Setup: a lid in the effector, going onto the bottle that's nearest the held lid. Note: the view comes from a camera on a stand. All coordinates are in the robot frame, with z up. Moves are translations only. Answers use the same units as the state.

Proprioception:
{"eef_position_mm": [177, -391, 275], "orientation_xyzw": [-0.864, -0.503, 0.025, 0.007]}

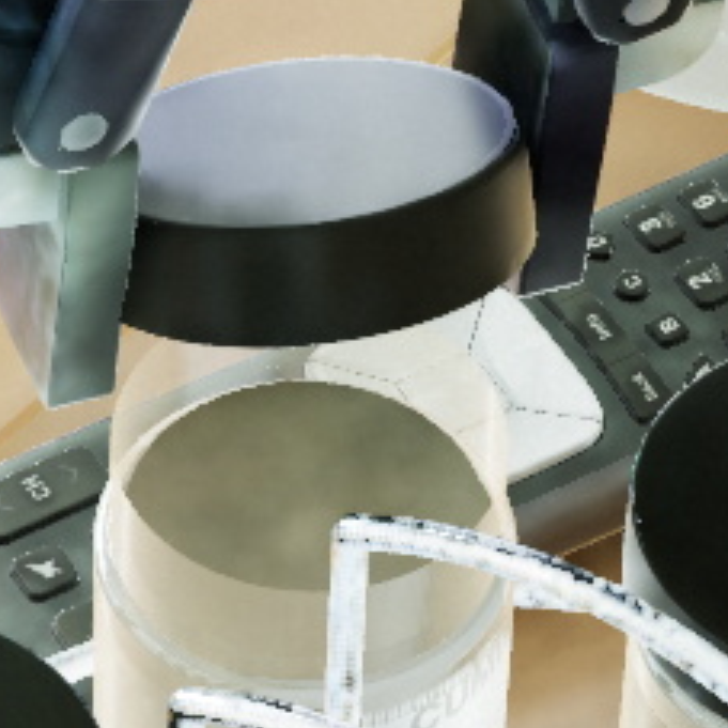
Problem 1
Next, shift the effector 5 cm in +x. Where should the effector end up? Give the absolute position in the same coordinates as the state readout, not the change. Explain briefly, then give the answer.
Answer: Now at [177, -391, 275]
Move by [50, 0, 0]
x: 177 + 50 = 227
y: -391 + 0 = -391
z: 275 + 0 = 275
Answer: [227, -391, 275]
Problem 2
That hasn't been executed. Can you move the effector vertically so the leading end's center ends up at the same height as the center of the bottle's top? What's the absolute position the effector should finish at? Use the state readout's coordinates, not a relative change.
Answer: [177, -391, 250]
